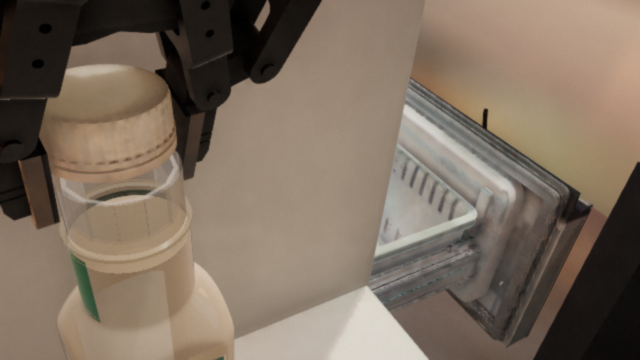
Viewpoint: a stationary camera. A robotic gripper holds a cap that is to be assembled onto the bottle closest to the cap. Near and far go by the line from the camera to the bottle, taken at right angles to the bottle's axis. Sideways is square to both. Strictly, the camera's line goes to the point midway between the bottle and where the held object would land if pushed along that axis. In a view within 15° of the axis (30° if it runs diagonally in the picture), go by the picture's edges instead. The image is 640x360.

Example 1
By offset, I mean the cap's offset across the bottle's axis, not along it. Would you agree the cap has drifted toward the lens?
No
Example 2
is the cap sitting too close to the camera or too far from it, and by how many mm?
too far from the camera, 5 mm
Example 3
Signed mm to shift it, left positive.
-2 mm
